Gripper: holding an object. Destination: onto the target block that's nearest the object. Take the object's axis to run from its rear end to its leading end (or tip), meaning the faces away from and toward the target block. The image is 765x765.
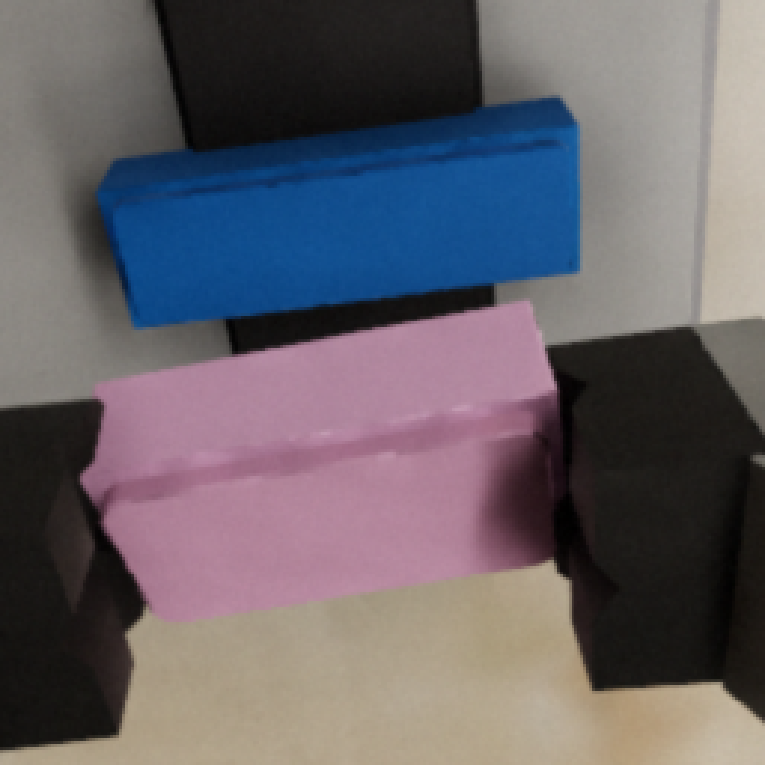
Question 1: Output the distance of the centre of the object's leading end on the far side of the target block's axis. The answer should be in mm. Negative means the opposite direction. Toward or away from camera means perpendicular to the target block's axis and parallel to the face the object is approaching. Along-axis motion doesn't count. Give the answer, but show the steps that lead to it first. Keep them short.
Leading end at (329, 421), target block at (344, 240)
Gap along the axis ≈ 30.2 mm
Pushed straight on, it lands at (328, 258)
Its miss has a component of 17.4 px to the far side
Scale that way ≈ 9.15 px/mm
Offset = 17.4 / 9.15 = 1.9 mm
Final answer: 1.9
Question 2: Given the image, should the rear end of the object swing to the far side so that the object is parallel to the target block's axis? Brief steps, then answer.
If it were straight, the object would be seen about 33° from end-on
It's seen about 43° from end-on
Its rear end leans 43 - 33 = 10° to the far side, so its leading end points to the near side
Final answer: No
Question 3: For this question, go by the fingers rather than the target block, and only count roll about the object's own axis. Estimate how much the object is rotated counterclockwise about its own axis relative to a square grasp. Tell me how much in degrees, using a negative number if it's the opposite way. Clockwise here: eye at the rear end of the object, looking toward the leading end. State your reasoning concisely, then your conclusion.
Across its leading end, its midline runs from (130, 458) to (538, 383)
Square in the fingers, that would run from (125, 445) to (539, 397)
So it's rolled about 5° counterclockwise
Final answer: 5
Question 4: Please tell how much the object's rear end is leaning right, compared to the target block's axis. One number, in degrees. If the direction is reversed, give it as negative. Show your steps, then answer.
Leading end at (329, 421)
10 mm back along its center line: (334, 519)
If it were straight, that would be at (330, 502)
The difference has a component of 3.8 px right
At about 14.54 px/mm, that's 3.8 / 14.54 = 0.3 mm
Its rear end leans asin(0.3 / 10) = 2° that way, so its leading end points left
Final answer: 2
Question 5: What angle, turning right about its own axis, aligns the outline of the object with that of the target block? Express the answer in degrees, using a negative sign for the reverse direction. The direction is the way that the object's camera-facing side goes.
4
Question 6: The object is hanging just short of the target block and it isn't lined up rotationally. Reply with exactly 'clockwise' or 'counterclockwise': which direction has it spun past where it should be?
counterclockwise
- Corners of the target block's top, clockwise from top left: (103, 206), (573, 140), (575, 274), (138, 330)
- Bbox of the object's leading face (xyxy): [93, 299, 546, 523]
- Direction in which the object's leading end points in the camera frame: [-0.04, -0.67, 0.74]
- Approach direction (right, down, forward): [-0.01, -0.54, 0.84]
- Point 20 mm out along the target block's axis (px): (348, 335)
